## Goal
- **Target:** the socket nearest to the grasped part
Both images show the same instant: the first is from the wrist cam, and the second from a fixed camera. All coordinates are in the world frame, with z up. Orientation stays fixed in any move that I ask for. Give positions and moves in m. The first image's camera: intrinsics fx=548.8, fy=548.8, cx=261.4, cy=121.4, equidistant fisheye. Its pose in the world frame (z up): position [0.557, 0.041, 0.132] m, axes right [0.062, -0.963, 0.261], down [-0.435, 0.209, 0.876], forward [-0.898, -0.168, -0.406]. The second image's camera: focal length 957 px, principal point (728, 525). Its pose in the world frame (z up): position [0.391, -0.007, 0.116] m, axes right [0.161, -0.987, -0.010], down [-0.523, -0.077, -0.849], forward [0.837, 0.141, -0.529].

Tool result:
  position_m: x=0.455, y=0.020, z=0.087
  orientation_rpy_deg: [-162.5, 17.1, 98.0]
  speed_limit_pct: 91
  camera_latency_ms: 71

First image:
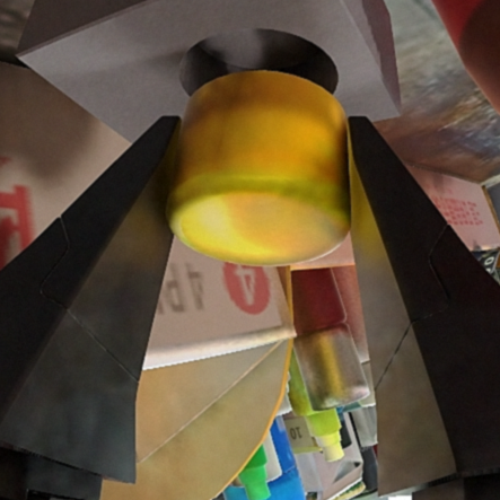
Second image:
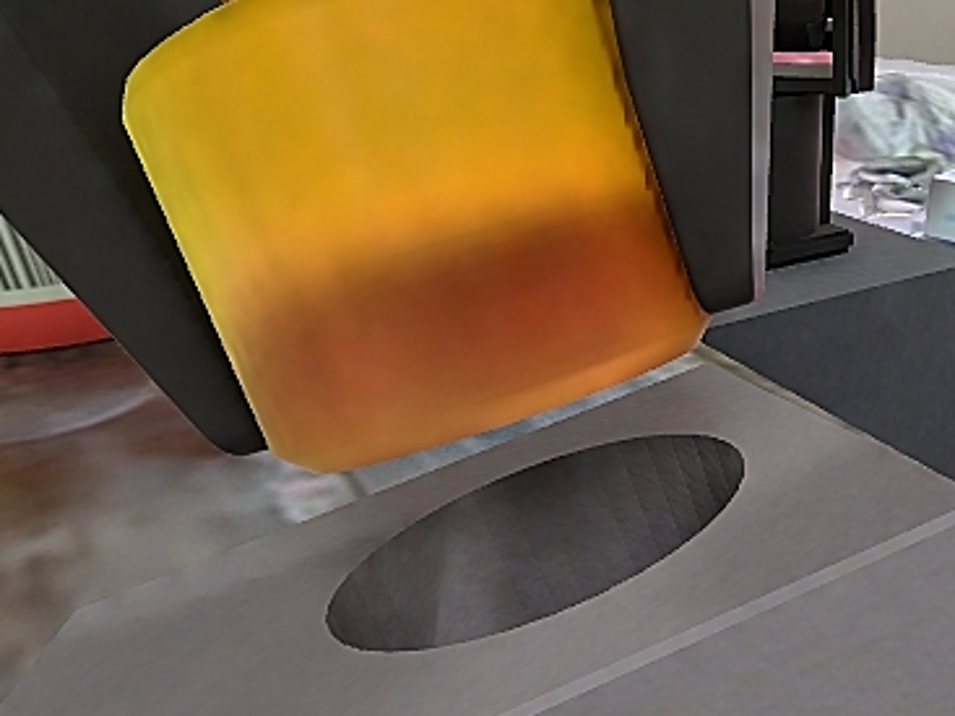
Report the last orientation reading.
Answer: [-162.5, 17.1, 98.0]

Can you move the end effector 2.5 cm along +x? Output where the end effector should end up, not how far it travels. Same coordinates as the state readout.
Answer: x=0.480, y=0.020, z=0.087
